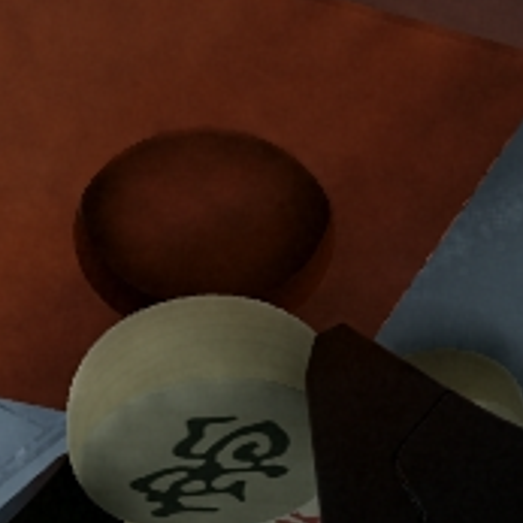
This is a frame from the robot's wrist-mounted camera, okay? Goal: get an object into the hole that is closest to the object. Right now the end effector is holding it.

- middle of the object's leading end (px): (201, 387)
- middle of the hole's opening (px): (201, 248)
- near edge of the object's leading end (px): (208, 290)
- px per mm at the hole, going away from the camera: 5.6
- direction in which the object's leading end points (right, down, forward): [-0.03, -0.75, 0.66]
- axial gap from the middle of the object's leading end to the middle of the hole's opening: 18 mm
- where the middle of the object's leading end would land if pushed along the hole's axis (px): (206, 298)
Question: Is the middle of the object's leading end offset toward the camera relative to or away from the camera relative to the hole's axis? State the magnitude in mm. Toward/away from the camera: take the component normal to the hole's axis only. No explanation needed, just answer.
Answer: away, 9 mm
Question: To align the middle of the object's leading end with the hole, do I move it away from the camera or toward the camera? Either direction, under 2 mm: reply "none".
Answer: toward
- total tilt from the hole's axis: 7°
